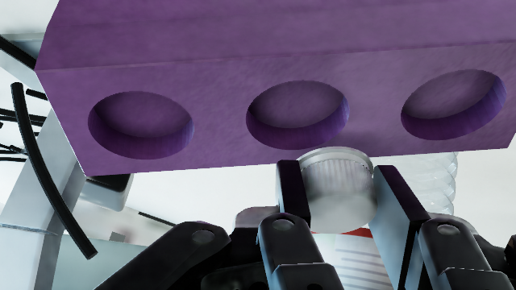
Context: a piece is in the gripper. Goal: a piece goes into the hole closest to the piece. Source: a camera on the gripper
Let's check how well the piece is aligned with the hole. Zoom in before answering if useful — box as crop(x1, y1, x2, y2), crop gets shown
crop(250, 0, 510, 260)
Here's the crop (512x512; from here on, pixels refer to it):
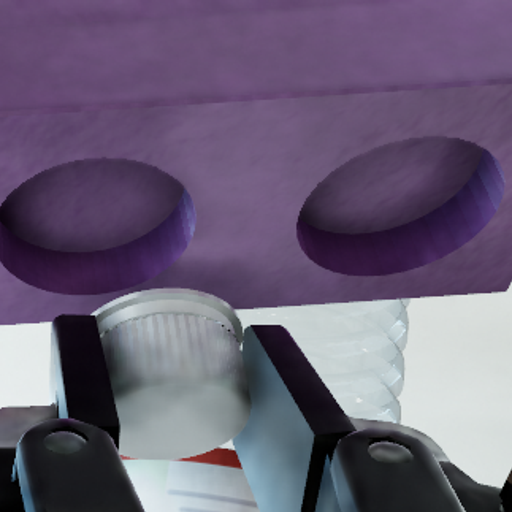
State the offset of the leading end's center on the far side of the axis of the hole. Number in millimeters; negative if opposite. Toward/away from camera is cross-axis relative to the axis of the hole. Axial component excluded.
15
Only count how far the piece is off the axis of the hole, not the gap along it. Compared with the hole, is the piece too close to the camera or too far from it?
Too far
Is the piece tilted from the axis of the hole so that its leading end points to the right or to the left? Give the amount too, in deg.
right, 1 deg
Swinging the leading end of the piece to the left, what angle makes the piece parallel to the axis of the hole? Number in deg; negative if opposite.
1
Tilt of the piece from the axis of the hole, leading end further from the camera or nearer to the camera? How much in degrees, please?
0 deg
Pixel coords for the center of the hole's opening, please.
(93, 231)
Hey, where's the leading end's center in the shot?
(158, 337)
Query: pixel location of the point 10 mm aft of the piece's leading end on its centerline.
(165, 388)
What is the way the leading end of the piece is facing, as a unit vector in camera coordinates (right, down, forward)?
[-0.03, -0.78, 0.62]
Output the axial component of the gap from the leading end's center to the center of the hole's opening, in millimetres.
12 mm
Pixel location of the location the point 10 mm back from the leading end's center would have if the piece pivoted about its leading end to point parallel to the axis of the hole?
(167, 387)
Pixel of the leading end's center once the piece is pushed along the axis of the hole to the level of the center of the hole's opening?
(148, 281)
